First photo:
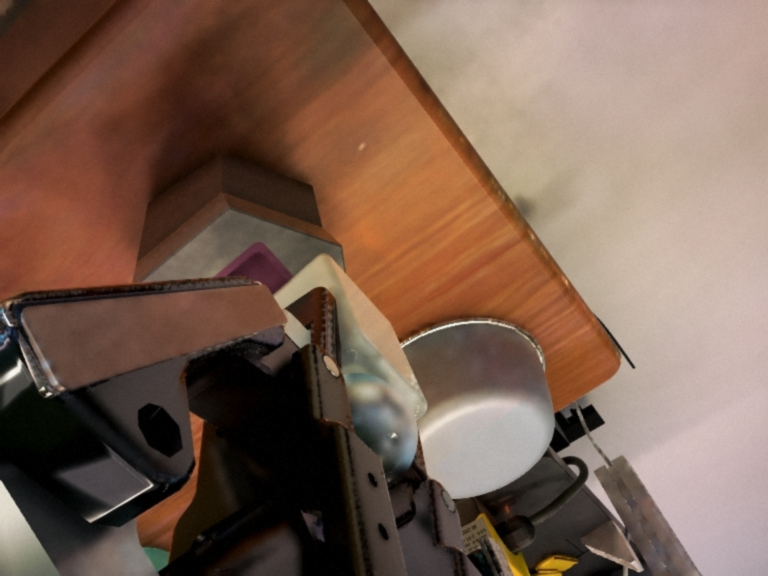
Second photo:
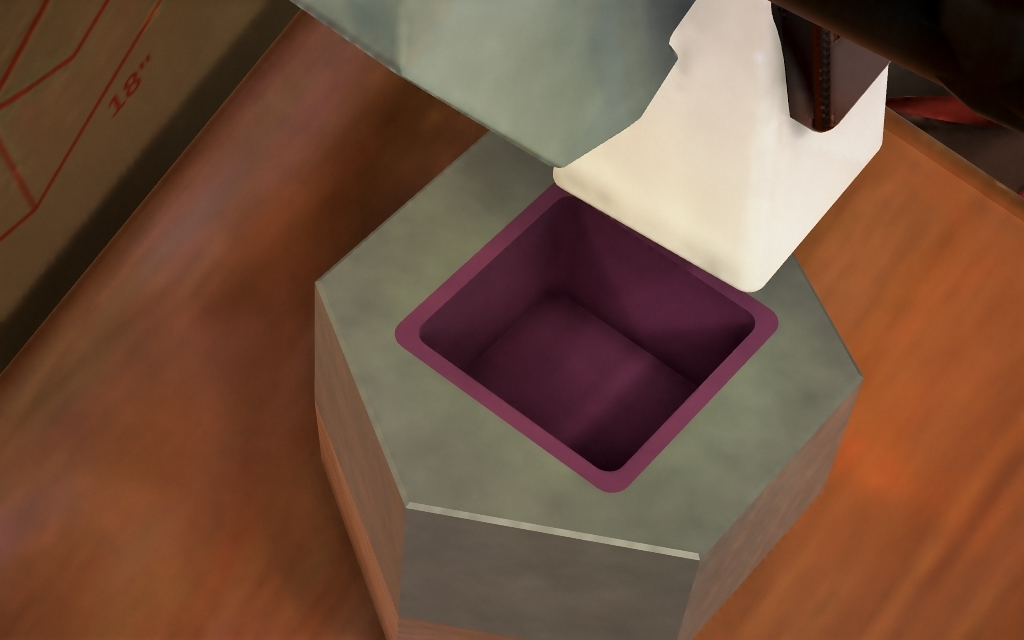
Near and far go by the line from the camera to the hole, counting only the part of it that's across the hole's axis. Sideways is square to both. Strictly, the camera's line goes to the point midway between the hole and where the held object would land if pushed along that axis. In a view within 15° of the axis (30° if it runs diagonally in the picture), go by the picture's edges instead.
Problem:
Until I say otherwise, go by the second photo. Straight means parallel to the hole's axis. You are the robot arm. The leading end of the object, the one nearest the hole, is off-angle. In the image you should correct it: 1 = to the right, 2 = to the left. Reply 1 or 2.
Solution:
2

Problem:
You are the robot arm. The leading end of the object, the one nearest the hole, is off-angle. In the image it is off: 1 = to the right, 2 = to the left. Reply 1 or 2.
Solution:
1

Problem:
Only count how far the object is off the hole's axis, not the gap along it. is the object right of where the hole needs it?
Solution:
yes

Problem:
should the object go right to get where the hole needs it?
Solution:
no

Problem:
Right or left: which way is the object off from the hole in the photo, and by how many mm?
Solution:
Right, 13.5 mm

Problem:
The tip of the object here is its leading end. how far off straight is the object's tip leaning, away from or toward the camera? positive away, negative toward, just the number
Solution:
+2°

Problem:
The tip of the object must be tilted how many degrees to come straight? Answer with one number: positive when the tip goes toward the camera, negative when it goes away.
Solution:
+2°

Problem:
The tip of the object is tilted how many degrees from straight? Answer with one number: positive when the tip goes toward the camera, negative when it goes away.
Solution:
-2°

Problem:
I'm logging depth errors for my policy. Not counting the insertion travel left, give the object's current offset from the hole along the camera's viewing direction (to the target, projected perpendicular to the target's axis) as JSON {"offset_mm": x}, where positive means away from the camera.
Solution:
{"offset_mm": 13.6}

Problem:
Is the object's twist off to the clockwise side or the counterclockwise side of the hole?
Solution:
counterclockwise

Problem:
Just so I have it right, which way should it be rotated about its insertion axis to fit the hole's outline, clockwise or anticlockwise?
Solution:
Clockwise

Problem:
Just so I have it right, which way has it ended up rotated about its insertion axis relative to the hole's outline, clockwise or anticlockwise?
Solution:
Anticlockwise
